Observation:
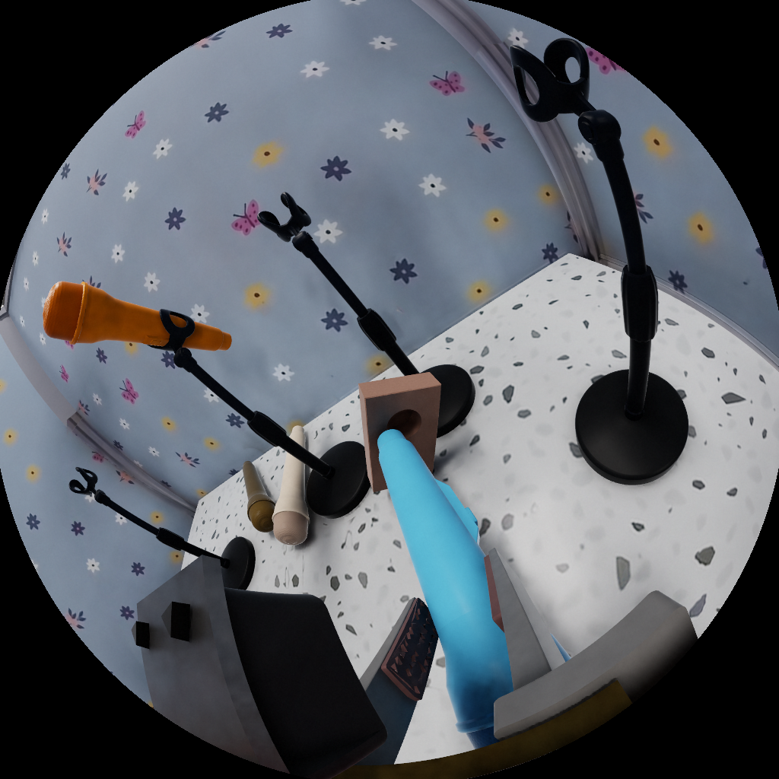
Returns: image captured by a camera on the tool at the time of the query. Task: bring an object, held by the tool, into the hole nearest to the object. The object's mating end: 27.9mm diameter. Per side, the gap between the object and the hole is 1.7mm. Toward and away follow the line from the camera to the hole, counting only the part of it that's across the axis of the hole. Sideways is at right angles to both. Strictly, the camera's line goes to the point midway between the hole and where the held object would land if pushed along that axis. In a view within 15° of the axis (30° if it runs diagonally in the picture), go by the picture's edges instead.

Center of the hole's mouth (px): (404, 425)
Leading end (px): (390, 440)
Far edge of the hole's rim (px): (410, 436)
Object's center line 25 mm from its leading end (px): (398, 457)
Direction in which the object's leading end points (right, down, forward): [-0.24, -0.35, 0.90]
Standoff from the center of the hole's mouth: 6.0 mm
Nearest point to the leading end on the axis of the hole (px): (406, 429)
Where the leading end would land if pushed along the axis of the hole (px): (388, 435)

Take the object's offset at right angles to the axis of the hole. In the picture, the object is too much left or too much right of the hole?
Too much left

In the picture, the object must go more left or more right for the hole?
More right

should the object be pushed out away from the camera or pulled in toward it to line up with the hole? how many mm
pulled in toward the camera, 2.5 mm

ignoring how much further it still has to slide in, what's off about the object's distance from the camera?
it's too far

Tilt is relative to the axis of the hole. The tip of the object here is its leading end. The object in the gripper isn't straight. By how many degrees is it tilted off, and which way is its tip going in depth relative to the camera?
9°, tip away from the camera
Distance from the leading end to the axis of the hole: 16.6 mm
